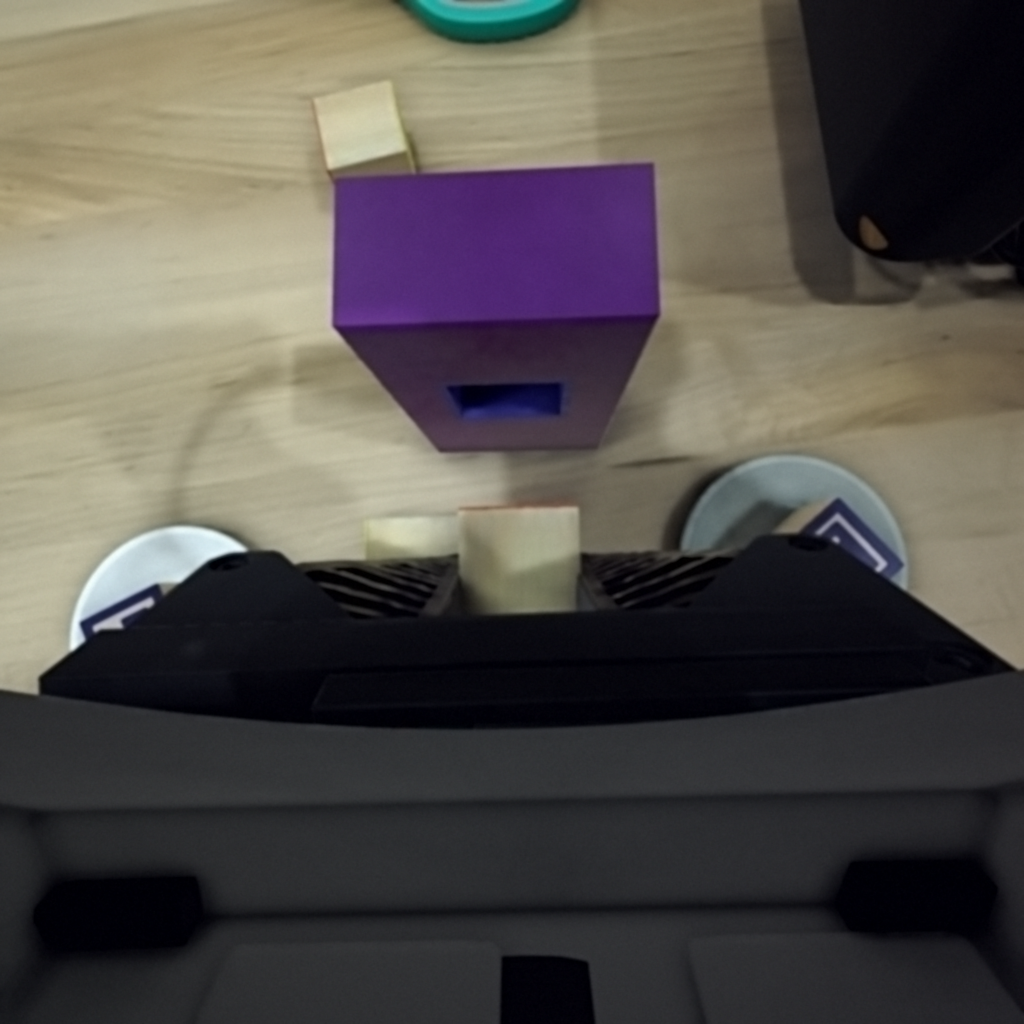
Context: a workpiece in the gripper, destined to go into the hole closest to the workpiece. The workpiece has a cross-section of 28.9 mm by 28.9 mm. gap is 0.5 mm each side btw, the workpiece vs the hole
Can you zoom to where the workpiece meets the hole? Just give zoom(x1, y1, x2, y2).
zoom(360, 330, 690, 660)
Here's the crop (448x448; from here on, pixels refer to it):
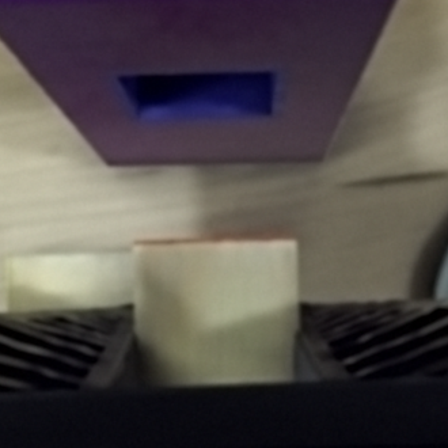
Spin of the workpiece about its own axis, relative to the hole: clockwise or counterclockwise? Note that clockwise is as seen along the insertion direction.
clockwise
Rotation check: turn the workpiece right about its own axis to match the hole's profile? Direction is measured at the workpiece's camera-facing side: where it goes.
no
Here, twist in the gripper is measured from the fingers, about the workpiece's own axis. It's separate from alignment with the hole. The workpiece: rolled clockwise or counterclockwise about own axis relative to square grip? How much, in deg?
clockwise, 1°
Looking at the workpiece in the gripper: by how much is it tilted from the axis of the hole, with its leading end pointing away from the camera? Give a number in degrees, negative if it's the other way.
-1
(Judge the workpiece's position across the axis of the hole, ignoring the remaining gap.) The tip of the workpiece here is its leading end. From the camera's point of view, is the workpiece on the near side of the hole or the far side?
The near side.
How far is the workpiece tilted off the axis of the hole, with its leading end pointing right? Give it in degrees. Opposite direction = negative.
-1
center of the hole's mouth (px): [201, 97]
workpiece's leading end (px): [214, 245]
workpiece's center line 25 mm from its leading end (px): [218, 374]
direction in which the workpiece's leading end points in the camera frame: [-0.03, -1.00, 0.09]
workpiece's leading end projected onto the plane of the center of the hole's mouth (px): [212, 92]
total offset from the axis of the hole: 0.4 cm
